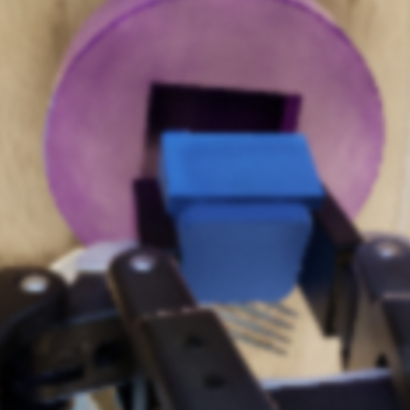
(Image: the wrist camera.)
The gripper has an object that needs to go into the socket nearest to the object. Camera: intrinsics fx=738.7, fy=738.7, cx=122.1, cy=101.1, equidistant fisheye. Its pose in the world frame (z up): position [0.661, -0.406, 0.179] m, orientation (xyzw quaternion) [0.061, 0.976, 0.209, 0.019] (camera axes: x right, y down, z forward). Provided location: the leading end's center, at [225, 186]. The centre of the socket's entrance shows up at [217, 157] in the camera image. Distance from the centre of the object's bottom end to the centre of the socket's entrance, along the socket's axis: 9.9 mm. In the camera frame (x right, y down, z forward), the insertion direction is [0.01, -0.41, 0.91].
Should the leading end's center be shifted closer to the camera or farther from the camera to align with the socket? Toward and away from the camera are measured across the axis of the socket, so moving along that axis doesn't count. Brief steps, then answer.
Leading end at [225, 186], socket at [217, 157]
Gap along the axis ≈ 9.9 mm
Pushed straight in, it lands at [220, 165]
Its miss has a component of 8.2 px farther from the camera
Scale that way ≈ 3.6 px/mm
Offset = 8.2 / 3.6 = 2.3 mm
So: closer
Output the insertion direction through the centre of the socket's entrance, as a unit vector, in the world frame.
[0.00, 0.00, -1.00]
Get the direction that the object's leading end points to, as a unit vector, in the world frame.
[0.02, -0.24, -0.97]
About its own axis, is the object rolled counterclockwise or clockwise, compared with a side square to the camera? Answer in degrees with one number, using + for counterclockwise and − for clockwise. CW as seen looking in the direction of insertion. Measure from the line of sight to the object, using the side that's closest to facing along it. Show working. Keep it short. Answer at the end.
Across its leading end, its midline runs from [156, 186] to [291, 185]
Square to the camera, that would run from [157, 199] to [292, 171]
So it's rolled about 16° clockwise
So: -16
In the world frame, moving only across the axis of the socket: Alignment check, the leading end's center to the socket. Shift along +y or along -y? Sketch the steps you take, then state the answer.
Move right ≈ -0.2 mm, along [-0.99, -0.12, 0.00]
Move farther from the camera ≈ -2.3 mm, along [-0.12, 0.99, 0.00]
y: -0.2 × -0.12 + -2.3 × 0.99 = -2.3 mm
So: -y
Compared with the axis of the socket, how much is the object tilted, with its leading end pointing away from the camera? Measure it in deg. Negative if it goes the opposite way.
-14
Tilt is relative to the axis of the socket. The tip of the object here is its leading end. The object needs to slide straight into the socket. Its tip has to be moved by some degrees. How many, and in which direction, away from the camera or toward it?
14 degrees, away from the camera.
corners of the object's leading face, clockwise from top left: [161, 131], [305, 132], [278, 232], [151, 233]
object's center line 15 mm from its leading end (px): [234, 234]
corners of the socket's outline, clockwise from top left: [150, 82], [303, 93], [277, 223], [136, 215]
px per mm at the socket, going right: 4.2
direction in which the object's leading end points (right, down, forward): [-0.04, -0.61, 0.79]
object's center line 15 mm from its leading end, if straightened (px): [232, 222]
